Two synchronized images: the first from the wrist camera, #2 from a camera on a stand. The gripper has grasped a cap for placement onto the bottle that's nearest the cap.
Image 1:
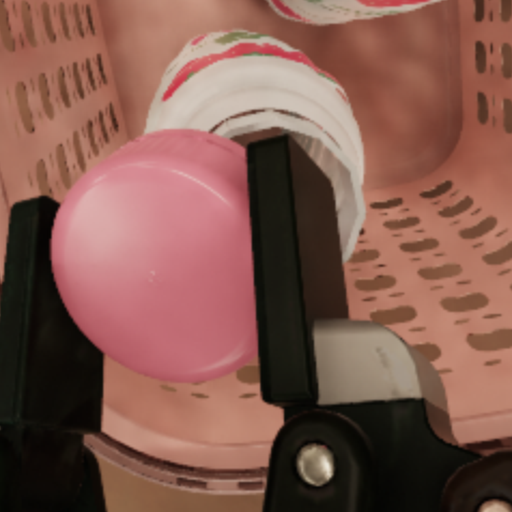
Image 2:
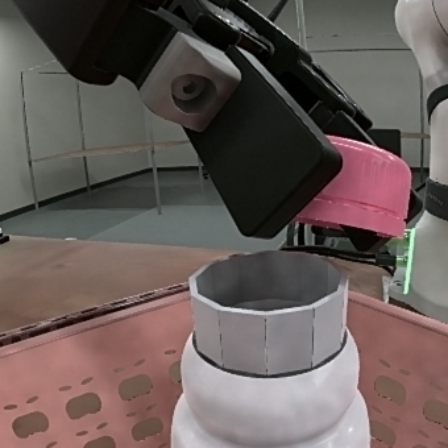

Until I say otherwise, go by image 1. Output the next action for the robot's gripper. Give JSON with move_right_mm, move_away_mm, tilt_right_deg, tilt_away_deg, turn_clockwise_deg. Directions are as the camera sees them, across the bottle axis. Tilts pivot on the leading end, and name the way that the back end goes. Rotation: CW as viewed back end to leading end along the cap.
{"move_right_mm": 15.5, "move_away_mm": -0.7, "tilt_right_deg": 19, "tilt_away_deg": -5, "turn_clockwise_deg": 0}
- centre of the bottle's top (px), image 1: [272, 210]
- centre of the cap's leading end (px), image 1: [189, 237]
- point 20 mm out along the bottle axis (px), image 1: [284, 242]
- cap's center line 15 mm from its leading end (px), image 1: [158, 275]
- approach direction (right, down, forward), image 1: [0.06, -0.18, 0.98]
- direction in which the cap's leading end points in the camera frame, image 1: [0.36, -0.29, 0.88]
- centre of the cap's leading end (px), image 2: [317, 223]
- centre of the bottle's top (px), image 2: [268, 276]
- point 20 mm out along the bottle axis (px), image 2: [264, 183]
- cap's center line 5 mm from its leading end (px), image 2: [321, 201]
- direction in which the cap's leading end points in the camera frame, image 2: [-0.17, 0.98, 0.07]
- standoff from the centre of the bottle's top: 8.6 mm
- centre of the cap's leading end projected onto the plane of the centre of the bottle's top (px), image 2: [317, 258]
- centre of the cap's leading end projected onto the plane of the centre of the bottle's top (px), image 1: [190, 224]
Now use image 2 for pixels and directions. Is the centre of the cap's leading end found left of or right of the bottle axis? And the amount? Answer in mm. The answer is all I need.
right, 11.1 mm
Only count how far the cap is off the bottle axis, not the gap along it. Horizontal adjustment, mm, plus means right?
-11.1 mm
